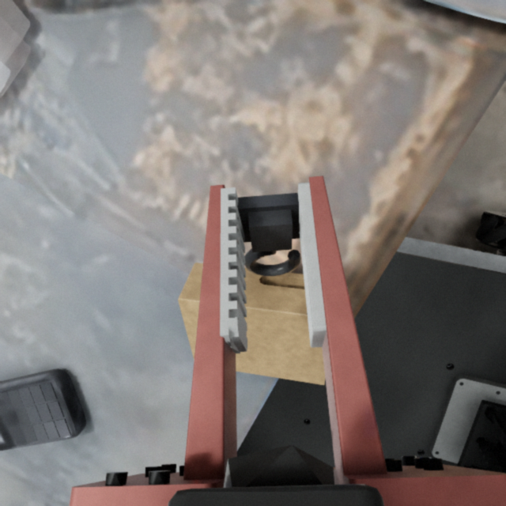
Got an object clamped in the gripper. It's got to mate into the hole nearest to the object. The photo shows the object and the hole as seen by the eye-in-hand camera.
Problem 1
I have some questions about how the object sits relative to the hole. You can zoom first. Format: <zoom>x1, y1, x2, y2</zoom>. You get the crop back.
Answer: <zoom>180, 100, 390, 310</zoom>
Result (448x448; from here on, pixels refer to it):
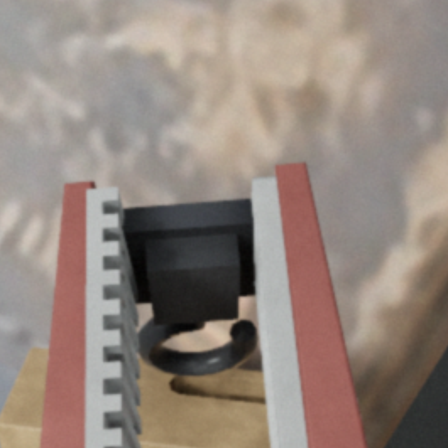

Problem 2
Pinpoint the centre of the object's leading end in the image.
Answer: [198, 369]

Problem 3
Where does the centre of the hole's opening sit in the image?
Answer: [226, 389]

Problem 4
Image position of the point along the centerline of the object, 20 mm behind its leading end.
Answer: [194, 311]

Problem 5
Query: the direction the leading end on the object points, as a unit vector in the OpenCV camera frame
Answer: [0.07, 0.49, 0.87]

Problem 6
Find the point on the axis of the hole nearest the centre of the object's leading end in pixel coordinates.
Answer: [227, 368]

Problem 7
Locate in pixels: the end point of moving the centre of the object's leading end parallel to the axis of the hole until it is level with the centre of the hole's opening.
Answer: [198, 390]

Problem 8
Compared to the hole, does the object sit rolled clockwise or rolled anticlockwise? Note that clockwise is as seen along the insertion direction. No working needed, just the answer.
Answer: anticlockwise

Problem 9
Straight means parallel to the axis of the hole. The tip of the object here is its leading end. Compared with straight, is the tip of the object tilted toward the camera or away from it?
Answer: The tip is tilted 18.7° away from the camera.

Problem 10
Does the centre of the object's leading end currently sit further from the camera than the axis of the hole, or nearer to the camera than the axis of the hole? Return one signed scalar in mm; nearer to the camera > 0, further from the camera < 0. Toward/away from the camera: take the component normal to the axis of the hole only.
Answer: 0.2
